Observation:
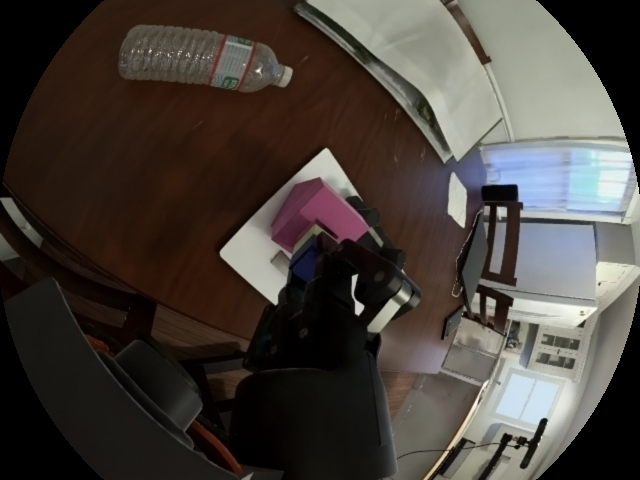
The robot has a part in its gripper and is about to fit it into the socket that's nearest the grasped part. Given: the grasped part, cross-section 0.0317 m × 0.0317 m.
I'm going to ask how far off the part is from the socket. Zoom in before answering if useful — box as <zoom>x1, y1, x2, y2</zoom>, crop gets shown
<zoom>270, 200, 370, 300</zoom>
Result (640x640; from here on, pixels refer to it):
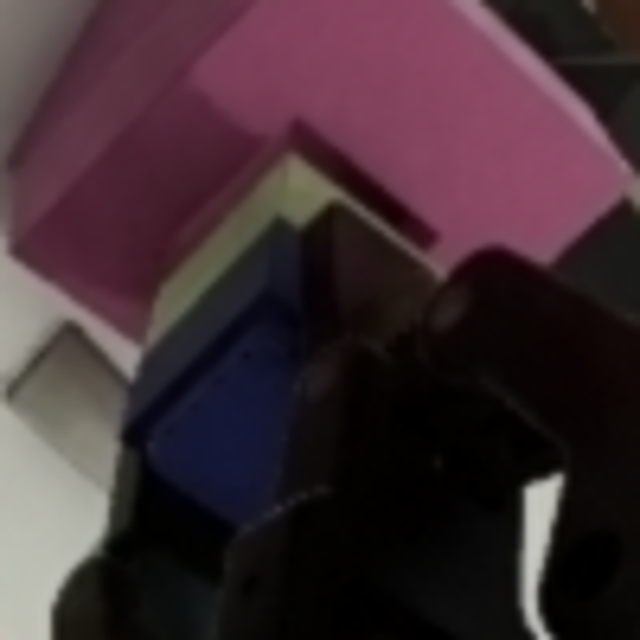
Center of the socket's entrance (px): (299, 247)
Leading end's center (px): (304, 282)
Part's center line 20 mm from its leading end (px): (294, 354)
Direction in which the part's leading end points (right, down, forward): [0.06, -0.49, 0.87]
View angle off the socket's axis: 31°
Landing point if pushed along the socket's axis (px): (296, 248)
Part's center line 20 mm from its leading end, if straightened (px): (320, 357)
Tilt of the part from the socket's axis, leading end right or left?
Right
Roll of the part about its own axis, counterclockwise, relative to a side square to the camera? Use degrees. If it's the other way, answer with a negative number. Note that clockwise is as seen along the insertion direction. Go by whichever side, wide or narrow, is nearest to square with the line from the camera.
-33
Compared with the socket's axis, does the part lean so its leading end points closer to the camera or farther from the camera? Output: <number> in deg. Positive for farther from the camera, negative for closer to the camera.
+3
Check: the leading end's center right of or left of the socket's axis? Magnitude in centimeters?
0.05 cm left
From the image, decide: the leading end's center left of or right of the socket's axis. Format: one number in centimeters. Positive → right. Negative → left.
-0.05
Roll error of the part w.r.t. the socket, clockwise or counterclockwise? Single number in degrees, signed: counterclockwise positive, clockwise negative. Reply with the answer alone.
+4
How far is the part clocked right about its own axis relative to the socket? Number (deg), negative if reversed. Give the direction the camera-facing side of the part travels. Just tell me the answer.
-4
